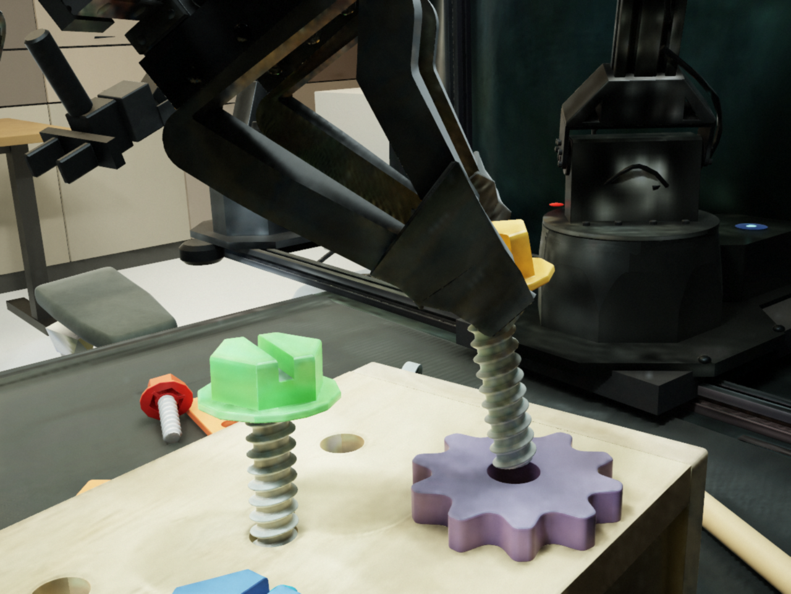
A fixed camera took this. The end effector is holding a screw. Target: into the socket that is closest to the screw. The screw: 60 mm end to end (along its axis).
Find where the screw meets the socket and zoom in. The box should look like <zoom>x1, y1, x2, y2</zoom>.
<zoom>410, 320, 630, 540</zoom>
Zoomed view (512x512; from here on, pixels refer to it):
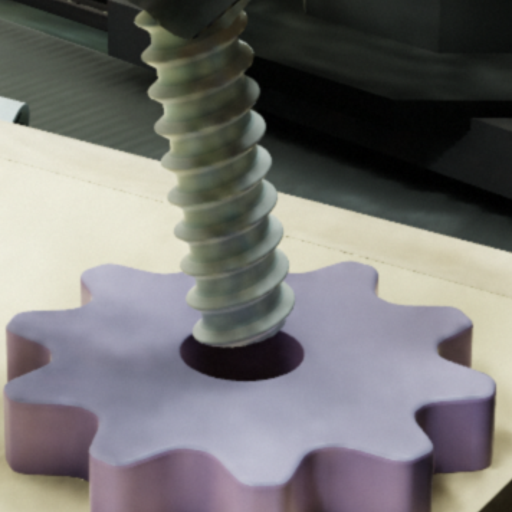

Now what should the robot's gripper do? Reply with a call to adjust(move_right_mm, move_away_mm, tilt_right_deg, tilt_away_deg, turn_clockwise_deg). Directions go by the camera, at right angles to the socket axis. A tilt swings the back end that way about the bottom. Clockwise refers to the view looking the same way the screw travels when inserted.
adjust(0.0, -0.3, 9, -1, 0)

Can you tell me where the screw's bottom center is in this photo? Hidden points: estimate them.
(241, 329)

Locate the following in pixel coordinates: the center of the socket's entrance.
(241, 350)

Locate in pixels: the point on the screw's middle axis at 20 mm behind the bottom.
(211, 159)

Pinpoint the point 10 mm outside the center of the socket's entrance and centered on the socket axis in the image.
(242, 266)

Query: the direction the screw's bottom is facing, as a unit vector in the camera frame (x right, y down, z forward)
[0.19, 0.95, 0.25]

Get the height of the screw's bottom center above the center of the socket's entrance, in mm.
2.3

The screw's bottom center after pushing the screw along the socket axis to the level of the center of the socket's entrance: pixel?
(241, 349)
